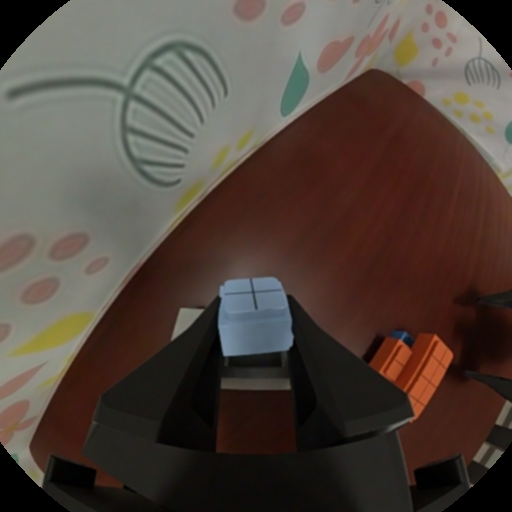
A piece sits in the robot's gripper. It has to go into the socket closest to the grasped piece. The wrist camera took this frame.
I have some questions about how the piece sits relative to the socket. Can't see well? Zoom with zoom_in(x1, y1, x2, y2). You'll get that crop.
zoom_in(170, 260, 320, 410)
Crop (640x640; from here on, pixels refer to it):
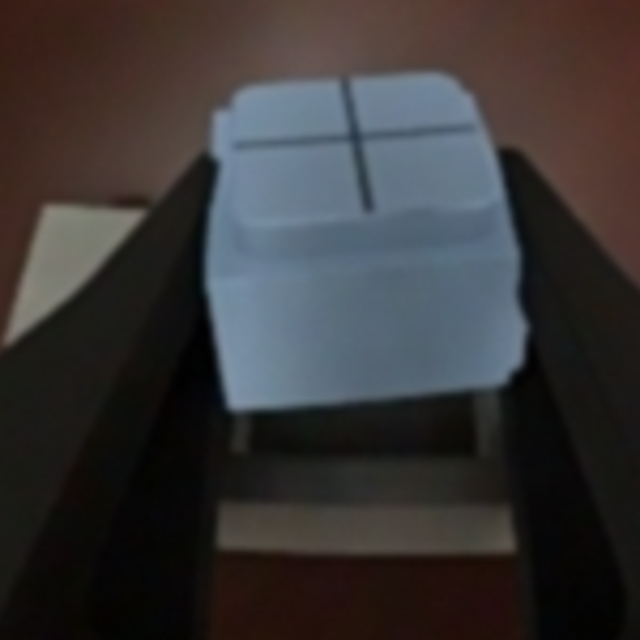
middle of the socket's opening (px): (362, 348)
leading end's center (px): (360, 302)
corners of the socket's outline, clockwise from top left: (253, 249), (476, 251), (489, 455), (231, 452)
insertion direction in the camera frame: [0.01, 0.78, 0.62]
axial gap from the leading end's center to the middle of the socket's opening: 16.7 mm
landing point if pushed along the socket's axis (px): (361, 366)
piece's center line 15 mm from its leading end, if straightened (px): (358, 230)

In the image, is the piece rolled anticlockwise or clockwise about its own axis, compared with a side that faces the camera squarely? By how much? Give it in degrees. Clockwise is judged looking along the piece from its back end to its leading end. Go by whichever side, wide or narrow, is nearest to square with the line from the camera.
5° anticlockwise

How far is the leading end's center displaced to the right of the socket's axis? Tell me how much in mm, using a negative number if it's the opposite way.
-0.2

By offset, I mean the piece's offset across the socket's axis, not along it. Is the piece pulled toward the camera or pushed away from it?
pulled

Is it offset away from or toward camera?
Toward

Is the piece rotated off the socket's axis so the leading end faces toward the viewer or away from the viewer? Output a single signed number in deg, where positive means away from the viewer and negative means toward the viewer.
-15

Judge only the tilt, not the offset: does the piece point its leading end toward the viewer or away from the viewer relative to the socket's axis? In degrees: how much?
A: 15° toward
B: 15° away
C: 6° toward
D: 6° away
A

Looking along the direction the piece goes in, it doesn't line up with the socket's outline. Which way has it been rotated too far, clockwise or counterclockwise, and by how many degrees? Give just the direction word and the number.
counterclockwise 8

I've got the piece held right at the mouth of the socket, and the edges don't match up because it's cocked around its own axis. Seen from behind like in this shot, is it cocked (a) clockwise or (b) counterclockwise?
b
